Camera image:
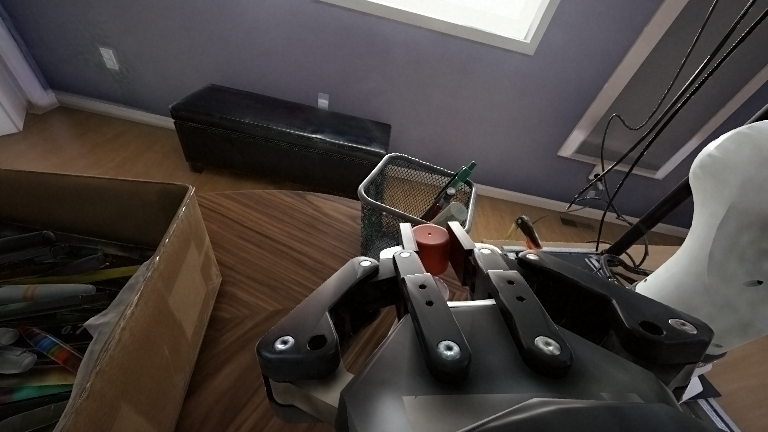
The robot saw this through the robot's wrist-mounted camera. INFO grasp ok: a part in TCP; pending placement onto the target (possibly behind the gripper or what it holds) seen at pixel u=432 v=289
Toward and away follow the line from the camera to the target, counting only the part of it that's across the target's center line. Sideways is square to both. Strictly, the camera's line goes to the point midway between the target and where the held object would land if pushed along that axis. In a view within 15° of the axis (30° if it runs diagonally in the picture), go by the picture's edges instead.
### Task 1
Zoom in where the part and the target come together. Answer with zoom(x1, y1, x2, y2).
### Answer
zoom(360, 200, 490, 330)
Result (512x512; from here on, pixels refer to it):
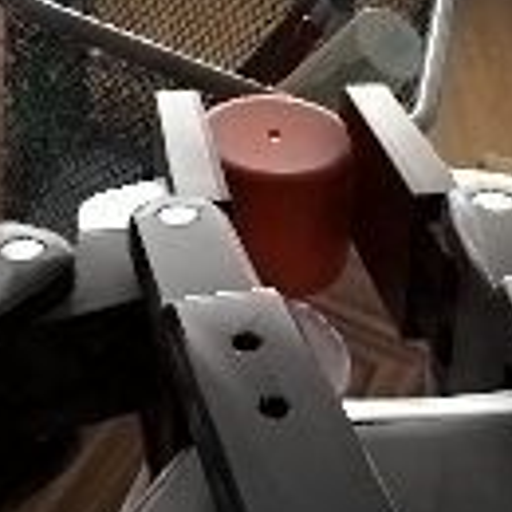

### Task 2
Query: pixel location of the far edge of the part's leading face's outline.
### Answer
[293, 205]

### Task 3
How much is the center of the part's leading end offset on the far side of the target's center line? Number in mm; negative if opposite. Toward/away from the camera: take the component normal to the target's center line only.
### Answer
0.7

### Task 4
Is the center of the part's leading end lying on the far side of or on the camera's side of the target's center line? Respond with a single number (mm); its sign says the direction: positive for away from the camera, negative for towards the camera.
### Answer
0.7

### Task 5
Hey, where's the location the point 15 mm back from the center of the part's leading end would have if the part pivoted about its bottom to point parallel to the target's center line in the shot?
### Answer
[297, 186]

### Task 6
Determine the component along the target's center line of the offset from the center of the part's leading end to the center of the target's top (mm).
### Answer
18.7

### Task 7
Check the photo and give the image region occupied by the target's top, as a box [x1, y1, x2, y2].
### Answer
[218, 293, 351, 413]

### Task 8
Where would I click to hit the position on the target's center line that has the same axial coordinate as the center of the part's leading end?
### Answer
[323, 284]

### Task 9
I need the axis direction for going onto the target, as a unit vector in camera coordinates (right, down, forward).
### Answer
[-0.21, 0.74, 0.64]

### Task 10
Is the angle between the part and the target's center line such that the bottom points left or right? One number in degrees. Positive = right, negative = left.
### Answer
17.5

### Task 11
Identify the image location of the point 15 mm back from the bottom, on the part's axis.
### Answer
[272, 170]

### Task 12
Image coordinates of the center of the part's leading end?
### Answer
[266, 248]

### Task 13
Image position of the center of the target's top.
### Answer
[285, 351]

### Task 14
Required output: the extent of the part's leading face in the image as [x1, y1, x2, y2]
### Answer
[184, 200, 349, 302]

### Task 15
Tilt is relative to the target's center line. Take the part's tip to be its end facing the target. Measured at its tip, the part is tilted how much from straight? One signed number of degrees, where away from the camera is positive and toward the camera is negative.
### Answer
-5.2°

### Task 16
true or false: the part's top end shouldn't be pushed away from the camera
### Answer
true
